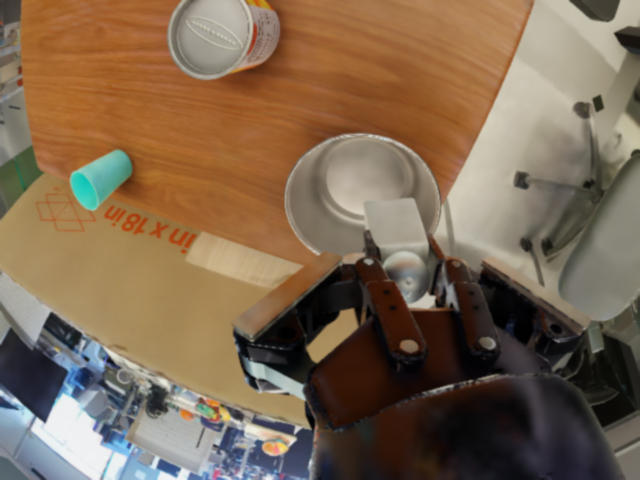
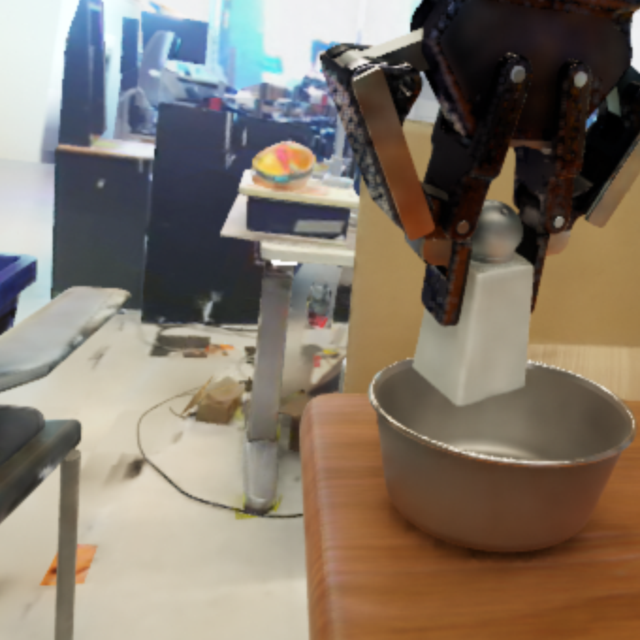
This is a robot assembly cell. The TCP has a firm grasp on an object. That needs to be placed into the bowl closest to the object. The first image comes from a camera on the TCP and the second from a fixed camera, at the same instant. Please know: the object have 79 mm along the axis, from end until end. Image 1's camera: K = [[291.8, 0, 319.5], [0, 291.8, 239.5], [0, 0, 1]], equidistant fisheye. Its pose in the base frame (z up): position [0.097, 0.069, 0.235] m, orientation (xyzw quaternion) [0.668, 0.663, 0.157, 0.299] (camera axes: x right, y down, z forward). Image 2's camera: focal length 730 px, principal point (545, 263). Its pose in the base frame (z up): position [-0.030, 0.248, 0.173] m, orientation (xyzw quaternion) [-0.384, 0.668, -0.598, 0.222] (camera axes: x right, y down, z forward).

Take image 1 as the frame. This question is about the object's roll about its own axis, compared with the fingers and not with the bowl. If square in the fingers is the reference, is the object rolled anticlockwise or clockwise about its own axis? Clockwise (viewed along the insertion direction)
Anticlockwise

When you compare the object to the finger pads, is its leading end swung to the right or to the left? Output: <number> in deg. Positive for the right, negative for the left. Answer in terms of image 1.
0

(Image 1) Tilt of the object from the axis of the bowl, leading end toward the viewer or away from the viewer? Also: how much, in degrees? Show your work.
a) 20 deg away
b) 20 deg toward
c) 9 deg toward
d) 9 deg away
Leading end at (389, 222)
50 mm back along its center line: (400, 261)
If it were straight, that would be at (389, 271)
The difference has a component of 9.7 px toward the viewer
At about 1.31 px/mm, that's 9.7 / 1.31 = 7.4 mm
Its tail end leans asin(7.4 / 50) = 9° that way, so its leading end points away from the viewer
Answer: d

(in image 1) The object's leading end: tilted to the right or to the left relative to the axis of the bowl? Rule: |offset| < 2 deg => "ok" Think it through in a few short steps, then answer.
Leading end at (389, 222)
50 mm back along its center line: (400, 261)
If it were straight, that would be at (389, 271)
The difference has a component of 9.3 px to the right
At about 1.75 px/mm, that's 9.3 / 1.75 = 5.3 mm
Its tail end leans asin(5.3 / 50) = 6° that way, so its leading end points to the left
Answer: Left

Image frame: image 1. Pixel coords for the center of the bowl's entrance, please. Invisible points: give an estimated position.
(361, 211)

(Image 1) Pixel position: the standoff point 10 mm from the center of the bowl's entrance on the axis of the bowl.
(360, 218)

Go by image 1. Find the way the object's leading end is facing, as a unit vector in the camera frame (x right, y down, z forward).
[0.09, -0.49, 0.87]

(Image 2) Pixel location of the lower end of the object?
(468, 377)

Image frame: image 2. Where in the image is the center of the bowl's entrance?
(505, 398)

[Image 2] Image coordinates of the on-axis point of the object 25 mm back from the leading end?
(475, 325)

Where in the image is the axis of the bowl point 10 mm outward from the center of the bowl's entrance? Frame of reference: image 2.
(508, 377)

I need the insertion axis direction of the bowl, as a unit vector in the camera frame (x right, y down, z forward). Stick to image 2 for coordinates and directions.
[-0.16, 0.97, 0.19]

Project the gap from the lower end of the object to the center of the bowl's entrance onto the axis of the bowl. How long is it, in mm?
11.5 mm

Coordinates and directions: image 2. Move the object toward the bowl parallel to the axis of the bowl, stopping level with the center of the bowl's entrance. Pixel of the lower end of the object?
(464, 402)

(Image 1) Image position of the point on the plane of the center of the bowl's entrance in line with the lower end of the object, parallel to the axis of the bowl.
(389, 213)

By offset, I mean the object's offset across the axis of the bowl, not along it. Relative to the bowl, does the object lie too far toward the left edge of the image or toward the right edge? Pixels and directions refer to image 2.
It lies too far toward the left edge.

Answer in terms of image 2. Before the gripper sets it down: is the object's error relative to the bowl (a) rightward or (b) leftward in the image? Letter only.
b

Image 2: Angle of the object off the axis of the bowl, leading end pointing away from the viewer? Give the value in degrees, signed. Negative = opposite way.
10

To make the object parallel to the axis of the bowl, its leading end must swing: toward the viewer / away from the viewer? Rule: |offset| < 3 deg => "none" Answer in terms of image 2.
Toward
